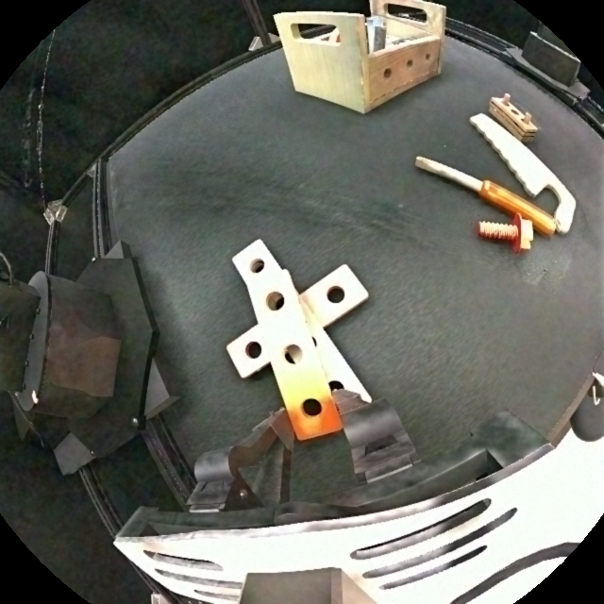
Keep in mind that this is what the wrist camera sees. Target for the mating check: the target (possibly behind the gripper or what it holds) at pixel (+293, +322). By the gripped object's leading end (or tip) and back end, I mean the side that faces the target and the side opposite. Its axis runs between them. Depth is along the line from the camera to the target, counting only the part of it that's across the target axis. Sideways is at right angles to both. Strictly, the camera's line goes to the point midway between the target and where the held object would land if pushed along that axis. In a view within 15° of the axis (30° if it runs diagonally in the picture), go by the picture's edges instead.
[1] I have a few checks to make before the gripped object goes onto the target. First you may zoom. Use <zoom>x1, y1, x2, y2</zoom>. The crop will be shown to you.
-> <zoom>190, 210, 560, 580</zoom>
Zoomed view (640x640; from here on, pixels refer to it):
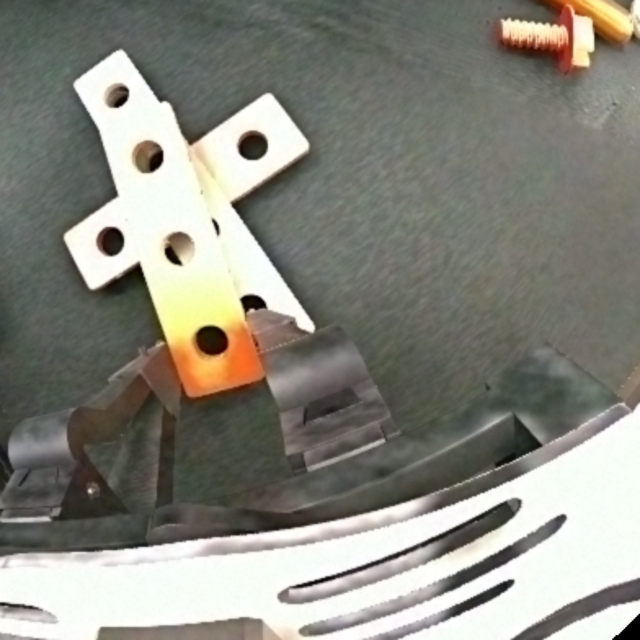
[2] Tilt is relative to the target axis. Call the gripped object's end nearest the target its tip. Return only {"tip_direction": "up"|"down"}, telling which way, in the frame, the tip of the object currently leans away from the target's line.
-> {"tip_direction": "up"}
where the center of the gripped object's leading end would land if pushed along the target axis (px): x=185, y=250
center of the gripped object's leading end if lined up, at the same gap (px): x=174, y=190
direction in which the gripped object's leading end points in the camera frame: [0.18, 0.18, 0.97]
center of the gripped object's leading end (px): x=180, y=249
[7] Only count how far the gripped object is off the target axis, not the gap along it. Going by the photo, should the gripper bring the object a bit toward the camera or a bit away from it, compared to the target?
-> A bit away from the camera, 12 mm.
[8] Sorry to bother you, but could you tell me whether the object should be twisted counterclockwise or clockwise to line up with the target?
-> Counterclockwise
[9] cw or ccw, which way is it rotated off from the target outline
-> cw
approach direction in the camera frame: [0.21, 0.26, 0.94]
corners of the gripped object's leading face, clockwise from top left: x=103, y=131, x=171, y=103, x=266, y=373, x=190, y=395
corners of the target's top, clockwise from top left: x=70, y=83, x=121, y=46, x=319, y=330, x=253, y=373
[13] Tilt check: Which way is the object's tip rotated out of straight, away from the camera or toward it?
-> The tip is rotated 3° away from the camera.
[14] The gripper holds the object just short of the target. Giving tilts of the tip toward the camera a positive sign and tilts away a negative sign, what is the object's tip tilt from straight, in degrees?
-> -3°
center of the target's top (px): x=179, y=194
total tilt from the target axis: 5°
